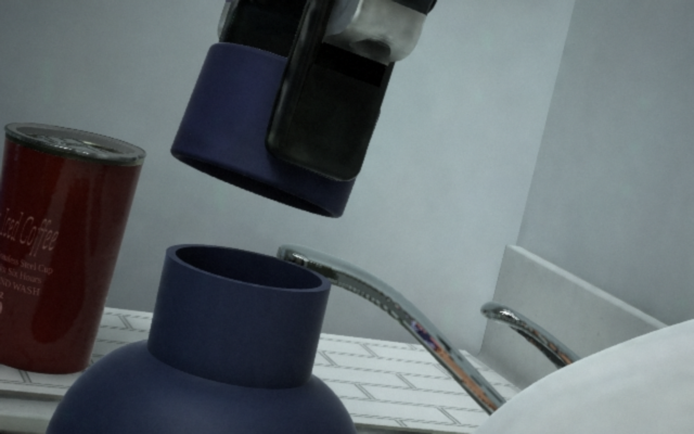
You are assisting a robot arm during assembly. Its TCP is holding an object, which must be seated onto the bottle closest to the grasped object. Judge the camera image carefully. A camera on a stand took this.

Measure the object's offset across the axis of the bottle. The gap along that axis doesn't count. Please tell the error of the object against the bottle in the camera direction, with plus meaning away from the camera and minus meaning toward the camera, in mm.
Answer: +24 mm
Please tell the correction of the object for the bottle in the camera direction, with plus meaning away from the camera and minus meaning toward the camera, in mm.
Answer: -24 mm
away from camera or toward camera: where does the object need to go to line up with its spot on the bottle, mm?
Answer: toward camera, 24 mm
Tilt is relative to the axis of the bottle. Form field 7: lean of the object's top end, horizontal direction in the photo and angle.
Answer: Right, 9°
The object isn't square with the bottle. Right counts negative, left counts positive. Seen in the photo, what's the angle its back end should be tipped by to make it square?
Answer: 9°
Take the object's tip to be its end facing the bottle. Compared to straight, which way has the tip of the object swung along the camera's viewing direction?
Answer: Toward the camera
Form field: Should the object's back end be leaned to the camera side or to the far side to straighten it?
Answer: The back end should be leaned 13° to the camera side.
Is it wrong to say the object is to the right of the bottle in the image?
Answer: Yes
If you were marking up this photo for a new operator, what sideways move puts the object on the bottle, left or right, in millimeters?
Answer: Right, 2 mm
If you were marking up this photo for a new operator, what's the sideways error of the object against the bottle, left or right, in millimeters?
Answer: Left, 2 mm
